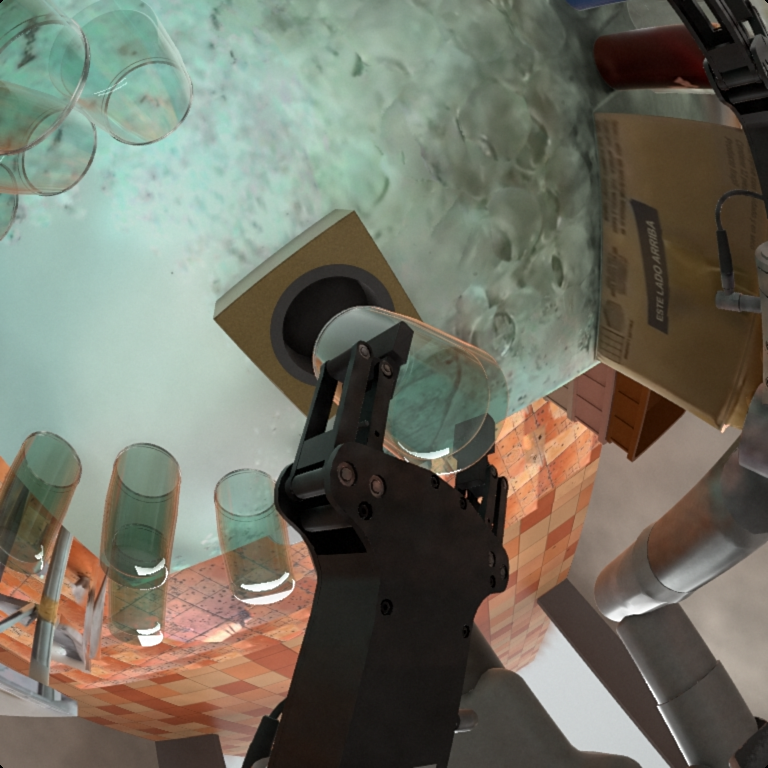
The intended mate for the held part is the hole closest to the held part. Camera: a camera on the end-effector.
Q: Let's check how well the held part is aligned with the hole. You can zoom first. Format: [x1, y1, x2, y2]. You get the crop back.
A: [220, 250, 560, 590]
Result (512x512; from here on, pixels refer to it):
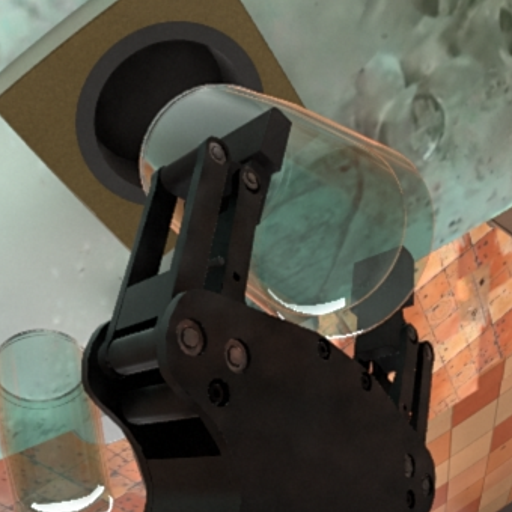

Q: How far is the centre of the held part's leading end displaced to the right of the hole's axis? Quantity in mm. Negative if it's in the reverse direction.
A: 10.9

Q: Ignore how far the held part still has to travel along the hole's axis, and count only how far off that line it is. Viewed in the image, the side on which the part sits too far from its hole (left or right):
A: Right

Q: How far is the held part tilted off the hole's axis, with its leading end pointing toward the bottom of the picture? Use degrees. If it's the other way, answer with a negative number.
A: 11

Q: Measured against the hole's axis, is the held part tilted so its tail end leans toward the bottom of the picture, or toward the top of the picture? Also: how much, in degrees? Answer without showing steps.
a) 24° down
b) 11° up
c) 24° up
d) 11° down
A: b

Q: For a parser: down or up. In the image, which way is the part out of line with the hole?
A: down

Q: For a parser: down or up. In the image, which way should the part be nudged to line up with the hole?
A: up
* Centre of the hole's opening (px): (173, 118)
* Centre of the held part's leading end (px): (215, 161)
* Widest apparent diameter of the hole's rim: 160 px
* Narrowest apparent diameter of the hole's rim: 145 px
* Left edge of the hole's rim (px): (94, 130)
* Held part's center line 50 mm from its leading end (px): (261, 189)
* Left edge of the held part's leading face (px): (139, 173)
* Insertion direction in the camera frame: [-0.37, -0.44, 0.82]
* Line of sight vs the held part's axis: 22°
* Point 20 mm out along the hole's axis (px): (186, 134)
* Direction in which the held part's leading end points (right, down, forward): [-0.37, -0.26, 0.89]
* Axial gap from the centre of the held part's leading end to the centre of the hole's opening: 23.3 mm
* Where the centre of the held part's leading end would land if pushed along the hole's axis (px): (198, 141)
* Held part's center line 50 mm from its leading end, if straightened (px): (262, 216)
